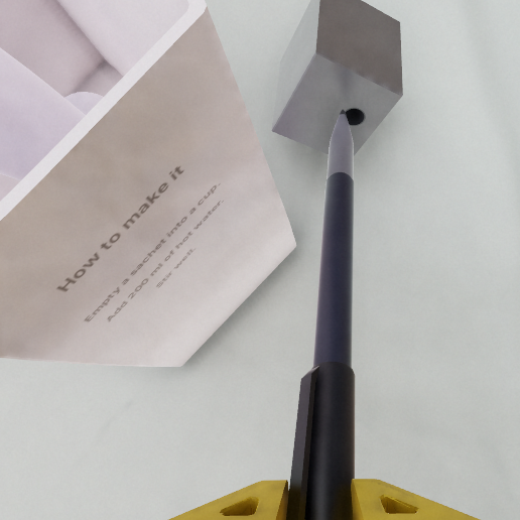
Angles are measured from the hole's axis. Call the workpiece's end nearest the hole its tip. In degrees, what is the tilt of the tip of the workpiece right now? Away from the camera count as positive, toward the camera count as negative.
+11.0°
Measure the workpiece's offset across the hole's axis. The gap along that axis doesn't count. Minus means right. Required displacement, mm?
-4.1 mm
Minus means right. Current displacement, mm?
4.1 mm
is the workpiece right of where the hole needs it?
no
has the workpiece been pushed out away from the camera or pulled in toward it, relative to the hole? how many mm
pulled in toward the camera, 5.6 mm
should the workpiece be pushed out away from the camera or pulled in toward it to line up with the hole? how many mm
pushed out away from the camera, 5.6 mm
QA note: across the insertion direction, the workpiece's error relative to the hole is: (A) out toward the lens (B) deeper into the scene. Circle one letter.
A
